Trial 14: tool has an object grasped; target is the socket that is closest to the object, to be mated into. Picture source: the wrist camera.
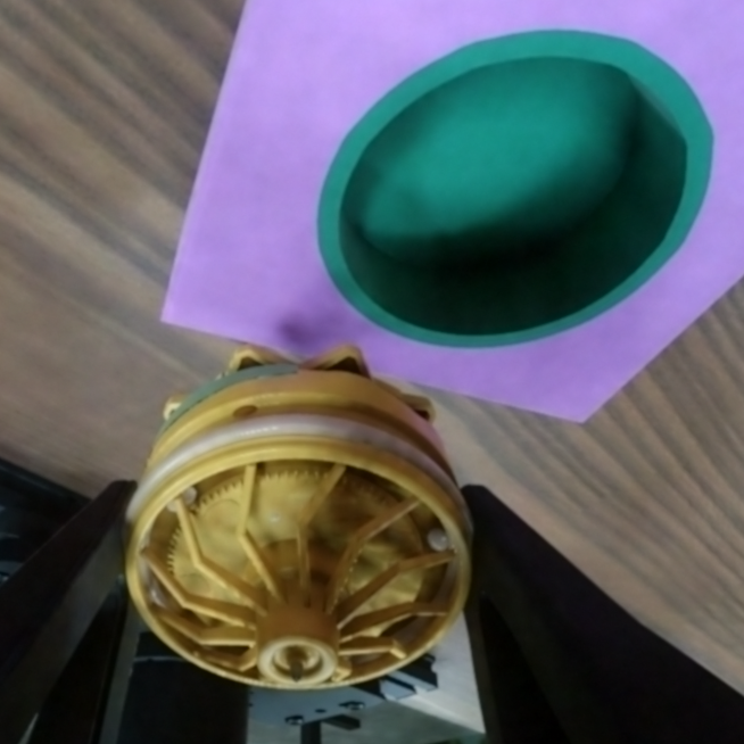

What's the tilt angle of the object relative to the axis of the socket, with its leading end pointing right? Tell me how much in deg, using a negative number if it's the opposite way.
-3.0

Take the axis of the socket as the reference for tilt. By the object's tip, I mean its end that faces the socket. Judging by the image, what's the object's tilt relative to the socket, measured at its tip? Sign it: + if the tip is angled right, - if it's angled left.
-3.0°

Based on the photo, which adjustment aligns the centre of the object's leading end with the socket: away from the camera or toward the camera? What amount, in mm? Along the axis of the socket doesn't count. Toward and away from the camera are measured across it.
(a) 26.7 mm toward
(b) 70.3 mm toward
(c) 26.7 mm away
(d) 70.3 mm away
a

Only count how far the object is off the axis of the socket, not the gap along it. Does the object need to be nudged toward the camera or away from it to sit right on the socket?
Toward it

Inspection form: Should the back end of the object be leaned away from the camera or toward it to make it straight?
The back end should be leaned 15.4° away from the camera.

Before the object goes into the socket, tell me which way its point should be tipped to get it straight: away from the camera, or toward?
Toward
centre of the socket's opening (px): (505, 220)
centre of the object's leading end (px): (299, 458)
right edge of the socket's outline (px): (686, 190)
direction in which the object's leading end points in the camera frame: [0.02, -0.43, 0.90]
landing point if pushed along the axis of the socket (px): (299, 359)
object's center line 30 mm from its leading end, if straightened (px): (298, 648)
